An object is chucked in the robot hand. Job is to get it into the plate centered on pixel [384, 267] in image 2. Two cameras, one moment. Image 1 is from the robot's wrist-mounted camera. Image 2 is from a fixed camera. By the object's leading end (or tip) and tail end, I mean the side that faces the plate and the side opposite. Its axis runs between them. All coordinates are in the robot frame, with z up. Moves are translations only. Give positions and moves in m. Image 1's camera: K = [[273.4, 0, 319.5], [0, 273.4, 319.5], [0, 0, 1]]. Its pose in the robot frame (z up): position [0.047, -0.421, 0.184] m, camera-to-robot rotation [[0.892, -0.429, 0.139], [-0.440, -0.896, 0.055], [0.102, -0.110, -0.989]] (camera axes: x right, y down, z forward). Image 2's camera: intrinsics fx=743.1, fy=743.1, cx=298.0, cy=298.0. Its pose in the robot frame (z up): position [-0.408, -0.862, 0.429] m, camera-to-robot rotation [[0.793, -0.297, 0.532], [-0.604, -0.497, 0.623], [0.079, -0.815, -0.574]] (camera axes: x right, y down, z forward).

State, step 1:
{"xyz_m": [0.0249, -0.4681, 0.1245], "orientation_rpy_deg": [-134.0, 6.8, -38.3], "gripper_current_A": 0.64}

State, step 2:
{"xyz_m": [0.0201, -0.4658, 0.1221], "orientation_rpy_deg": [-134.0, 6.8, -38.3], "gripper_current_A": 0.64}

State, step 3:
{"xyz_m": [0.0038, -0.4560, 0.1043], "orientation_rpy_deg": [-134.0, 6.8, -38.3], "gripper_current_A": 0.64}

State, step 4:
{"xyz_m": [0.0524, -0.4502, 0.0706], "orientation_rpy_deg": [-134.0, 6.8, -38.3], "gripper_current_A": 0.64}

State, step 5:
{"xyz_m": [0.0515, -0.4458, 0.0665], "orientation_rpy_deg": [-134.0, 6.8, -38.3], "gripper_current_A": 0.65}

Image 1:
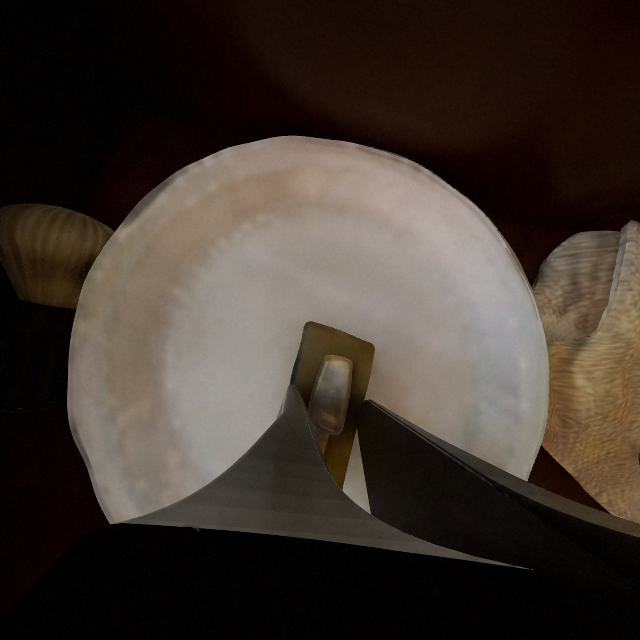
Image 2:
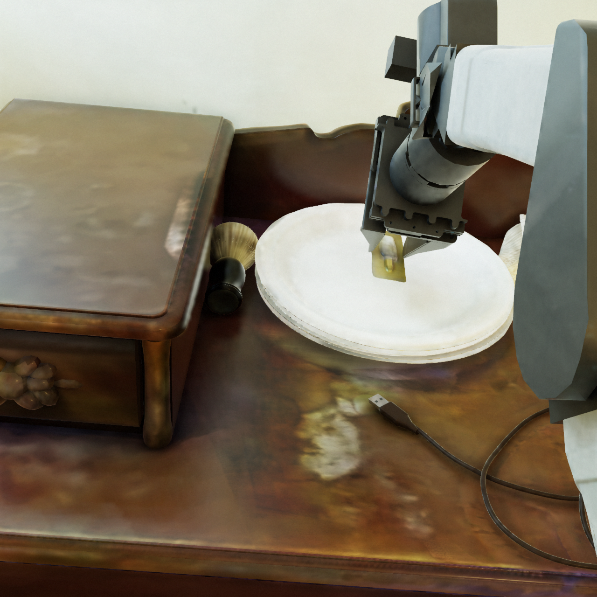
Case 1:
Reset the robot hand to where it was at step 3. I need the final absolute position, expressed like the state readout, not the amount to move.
[0.0038, -0.4560, 0.1043]
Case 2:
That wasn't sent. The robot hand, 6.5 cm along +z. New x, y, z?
[0.0515, -0.4458, 0.1315]
